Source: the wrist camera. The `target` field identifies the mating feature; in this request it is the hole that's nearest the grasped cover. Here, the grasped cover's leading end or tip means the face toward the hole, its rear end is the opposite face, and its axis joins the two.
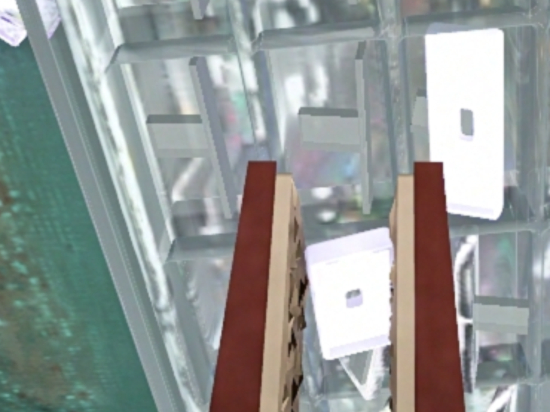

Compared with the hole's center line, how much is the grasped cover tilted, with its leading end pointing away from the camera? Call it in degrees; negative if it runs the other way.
-19

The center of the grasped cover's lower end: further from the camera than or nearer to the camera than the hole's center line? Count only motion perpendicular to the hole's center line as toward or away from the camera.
Further

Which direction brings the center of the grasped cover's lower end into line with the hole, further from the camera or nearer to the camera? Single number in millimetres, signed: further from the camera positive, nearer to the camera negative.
-2.1

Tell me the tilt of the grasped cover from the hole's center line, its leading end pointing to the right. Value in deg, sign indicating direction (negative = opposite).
-13

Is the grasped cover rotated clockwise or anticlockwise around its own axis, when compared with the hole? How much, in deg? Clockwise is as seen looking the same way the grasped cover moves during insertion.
Clockwise, 1 degree

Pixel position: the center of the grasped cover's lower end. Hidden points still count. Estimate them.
(351, 289)

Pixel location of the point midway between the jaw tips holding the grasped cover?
(348, 215)

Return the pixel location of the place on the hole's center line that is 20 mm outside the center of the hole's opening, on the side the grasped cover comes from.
(333, 233)

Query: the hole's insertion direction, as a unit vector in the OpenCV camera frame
[-0.03, -0.67, 0.74]

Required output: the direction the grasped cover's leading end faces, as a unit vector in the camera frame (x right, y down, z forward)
[-0.25, -0.85, 0.47]

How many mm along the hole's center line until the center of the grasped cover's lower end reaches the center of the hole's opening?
29.8 mm

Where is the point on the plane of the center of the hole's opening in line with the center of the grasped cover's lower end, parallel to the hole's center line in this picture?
(347, 158)
